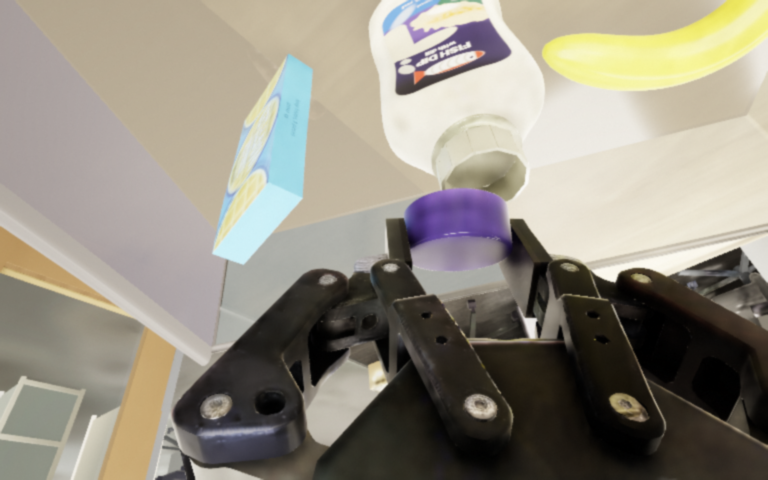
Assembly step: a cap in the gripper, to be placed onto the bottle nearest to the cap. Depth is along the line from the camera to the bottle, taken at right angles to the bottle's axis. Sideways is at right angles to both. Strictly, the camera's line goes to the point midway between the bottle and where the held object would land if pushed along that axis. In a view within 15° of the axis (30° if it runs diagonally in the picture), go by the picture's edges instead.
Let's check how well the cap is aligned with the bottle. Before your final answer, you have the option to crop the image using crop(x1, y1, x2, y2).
crop(310, 40, 590, 320)
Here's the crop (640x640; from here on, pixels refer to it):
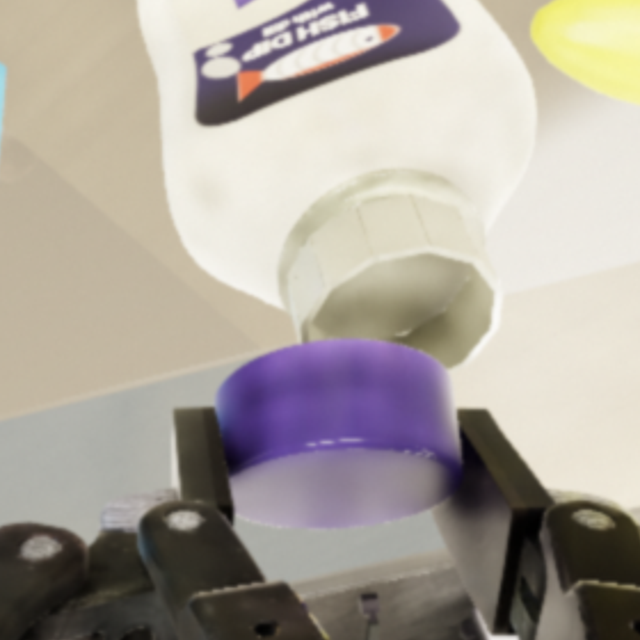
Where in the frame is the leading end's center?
(329, 396)
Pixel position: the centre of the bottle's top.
(400, 328)
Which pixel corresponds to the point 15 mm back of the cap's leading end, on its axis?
(335, 478)
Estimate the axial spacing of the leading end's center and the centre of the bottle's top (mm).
12.9 mm
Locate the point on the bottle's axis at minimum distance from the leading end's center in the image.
(418, 380)
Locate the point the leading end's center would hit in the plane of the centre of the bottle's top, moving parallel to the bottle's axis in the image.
(315, 343)
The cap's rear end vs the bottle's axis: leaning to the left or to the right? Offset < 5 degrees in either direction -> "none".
left
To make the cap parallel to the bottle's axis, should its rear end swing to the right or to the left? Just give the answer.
right
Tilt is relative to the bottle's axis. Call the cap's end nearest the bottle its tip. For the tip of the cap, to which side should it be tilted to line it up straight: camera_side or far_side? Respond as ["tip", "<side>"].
["tip", "far_side"]
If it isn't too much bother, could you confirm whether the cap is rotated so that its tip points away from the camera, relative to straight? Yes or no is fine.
No
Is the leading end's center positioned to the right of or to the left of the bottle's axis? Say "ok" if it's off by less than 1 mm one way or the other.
left
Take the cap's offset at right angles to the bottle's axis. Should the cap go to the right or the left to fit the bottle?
It should go to the right.
